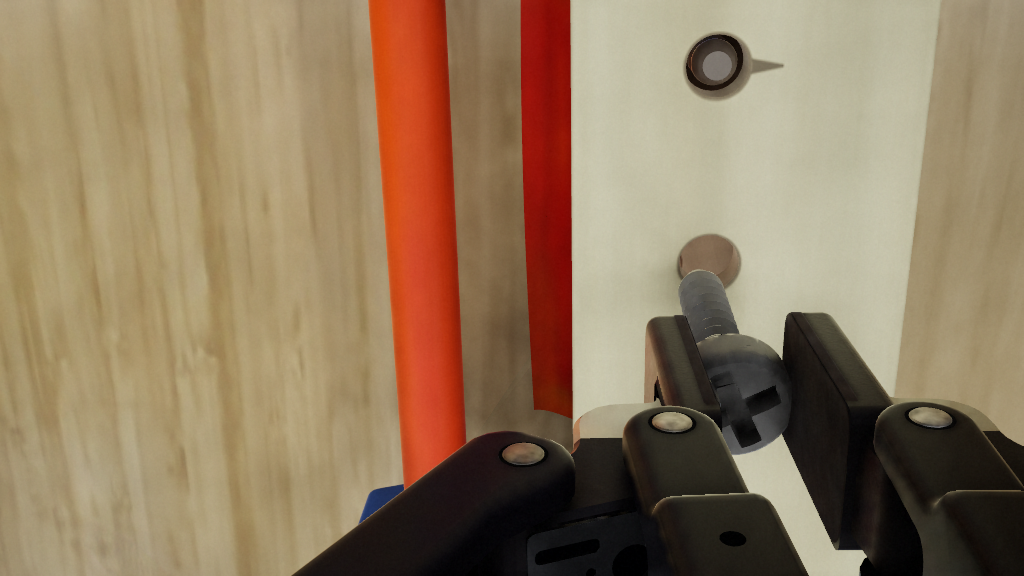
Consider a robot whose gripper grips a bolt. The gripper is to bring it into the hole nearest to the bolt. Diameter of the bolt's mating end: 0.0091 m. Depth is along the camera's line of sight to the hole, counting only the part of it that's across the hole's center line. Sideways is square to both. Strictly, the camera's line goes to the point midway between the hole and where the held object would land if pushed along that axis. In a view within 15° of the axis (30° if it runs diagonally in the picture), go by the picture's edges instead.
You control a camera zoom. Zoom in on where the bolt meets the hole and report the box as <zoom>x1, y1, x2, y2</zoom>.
<zoom>620, 220, 780, 380</zoom>
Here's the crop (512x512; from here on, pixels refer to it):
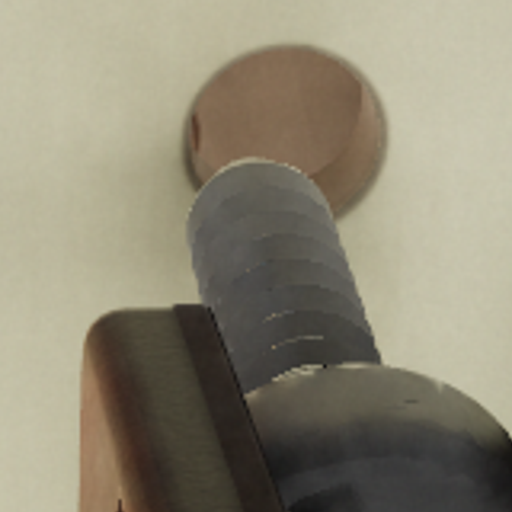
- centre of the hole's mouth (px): (285, 141)
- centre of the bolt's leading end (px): (249, 197)
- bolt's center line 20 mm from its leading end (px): (291, 339)
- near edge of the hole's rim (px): (257, 56)
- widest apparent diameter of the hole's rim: 192 px
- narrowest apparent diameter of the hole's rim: 176 px
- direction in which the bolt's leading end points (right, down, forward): [0.04, -0.42, 0.91]
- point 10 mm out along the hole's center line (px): (304, 196)
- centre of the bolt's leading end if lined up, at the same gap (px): (289, 152)
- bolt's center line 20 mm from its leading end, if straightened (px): (286, 318)
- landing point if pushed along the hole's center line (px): (245, 186)

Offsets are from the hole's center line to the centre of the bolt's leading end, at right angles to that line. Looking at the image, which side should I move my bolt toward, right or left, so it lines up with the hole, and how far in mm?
Right, 3.3 mm

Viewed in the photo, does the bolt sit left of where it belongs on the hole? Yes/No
Yes

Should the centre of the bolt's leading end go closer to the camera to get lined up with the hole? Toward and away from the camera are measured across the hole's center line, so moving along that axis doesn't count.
yes

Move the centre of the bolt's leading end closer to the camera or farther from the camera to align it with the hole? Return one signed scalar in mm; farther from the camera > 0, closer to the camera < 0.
-2.1

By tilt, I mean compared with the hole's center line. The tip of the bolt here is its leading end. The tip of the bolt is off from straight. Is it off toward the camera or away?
toward

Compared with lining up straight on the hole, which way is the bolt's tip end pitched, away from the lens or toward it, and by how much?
Toward the lens, 4°
